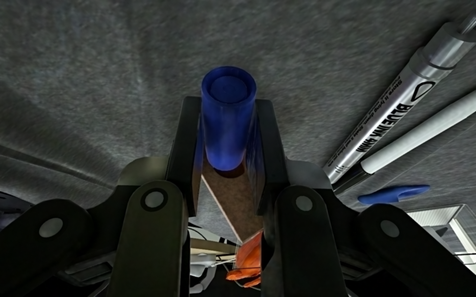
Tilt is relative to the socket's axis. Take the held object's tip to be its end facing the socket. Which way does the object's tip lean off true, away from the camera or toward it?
Toward
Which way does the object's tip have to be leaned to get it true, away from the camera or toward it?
Away
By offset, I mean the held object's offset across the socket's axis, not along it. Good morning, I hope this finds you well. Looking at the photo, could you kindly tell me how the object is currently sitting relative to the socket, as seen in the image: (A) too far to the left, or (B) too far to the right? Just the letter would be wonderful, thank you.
A
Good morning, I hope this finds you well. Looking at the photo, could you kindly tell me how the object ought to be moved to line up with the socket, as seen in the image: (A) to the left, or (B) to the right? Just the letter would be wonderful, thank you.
B
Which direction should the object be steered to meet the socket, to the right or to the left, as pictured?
It should be steered to the right.
